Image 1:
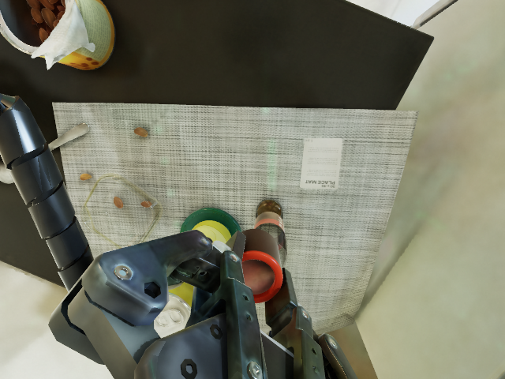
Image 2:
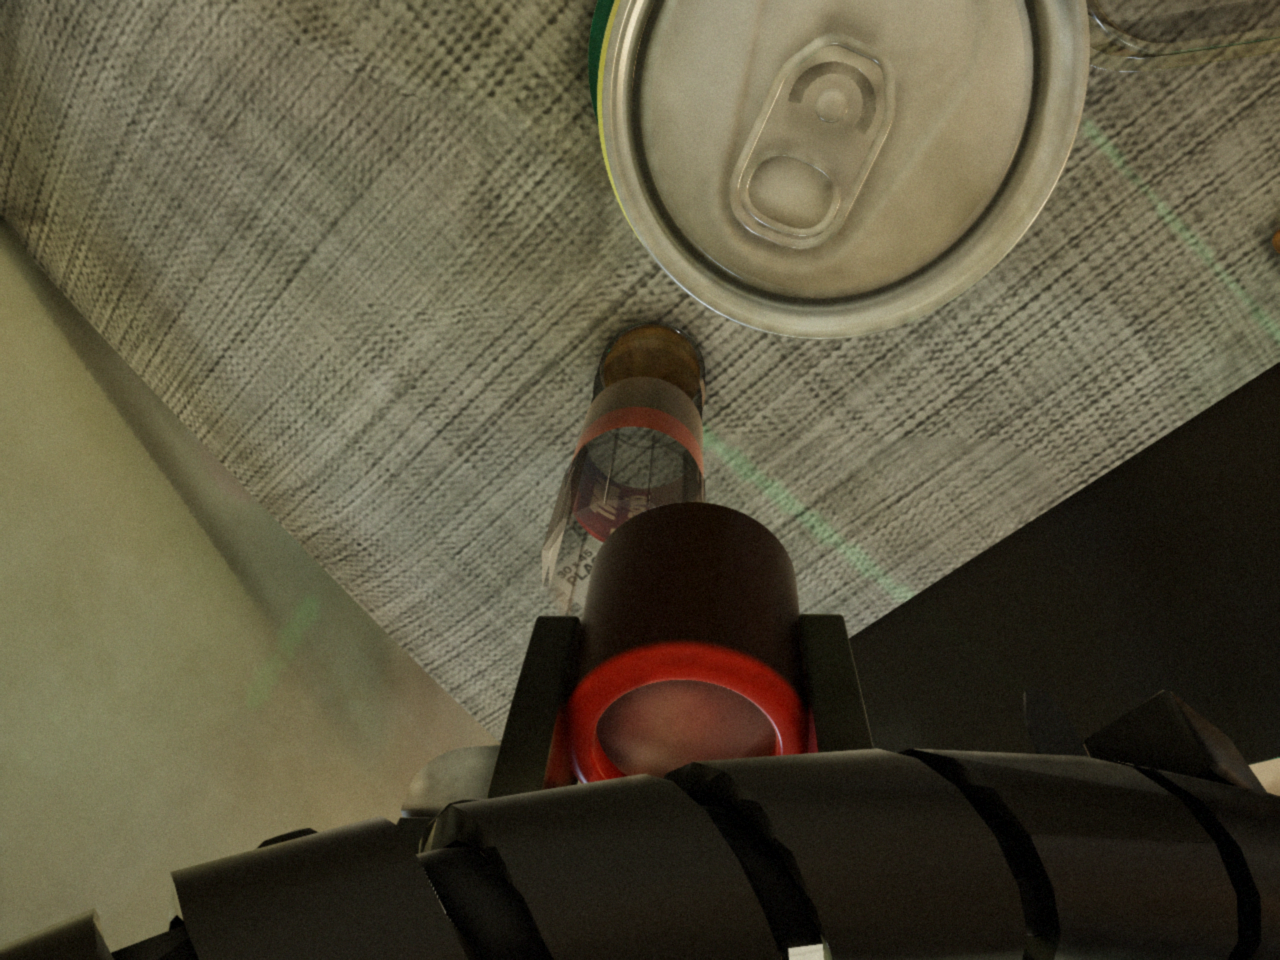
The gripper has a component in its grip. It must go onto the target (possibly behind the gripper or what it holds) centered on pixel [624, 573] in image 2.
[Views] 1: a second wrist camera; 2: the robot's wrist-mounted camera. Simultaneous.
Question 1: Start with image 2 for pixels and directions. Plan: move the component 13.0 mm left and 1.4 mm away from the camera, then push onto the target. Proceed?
No. Tilt the component's tail end 4° toward the camera, pivoting on its leading end. Then make that move, and slide it straight on.
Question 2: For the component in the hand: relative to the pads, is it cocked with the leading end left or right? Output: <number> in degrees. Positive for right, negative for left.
-1
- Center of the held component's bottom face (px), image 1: [254, 251]
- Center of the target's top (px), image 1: [267, 257]
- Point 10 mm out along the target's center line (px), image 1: [266, 264]
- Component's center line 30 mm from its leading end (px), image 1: [252, 272]
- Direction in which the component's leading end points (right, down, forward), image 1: [0.05, -0.22, 0.97]
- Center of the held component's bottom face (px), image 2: [692, 589]
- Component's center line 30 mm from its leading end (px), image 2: [690, 707]
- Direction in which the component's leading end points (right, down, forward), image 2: [0.06, -0.50, 0.87]
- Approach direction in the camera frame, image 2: [0.05, -0.44, 0.89]
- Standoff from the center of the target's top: 6.5 mm
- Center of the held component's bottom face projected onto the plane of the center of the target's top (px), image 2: [692, 570]
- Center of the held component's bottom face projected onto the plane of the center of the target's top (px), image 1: [255, 247]
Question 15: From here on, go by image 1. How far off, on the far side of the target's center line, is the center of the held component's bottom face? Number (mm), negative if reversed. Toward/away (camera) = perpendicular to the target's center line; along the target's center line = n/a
-7.3
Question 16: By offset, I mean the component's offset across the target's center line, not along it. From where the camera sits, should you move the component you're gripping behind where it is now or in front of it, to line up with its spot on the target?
Behind
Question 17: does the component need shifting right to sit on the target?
yes
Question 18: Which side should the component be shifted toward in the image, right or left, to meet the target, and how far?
Right, 10.9 mm
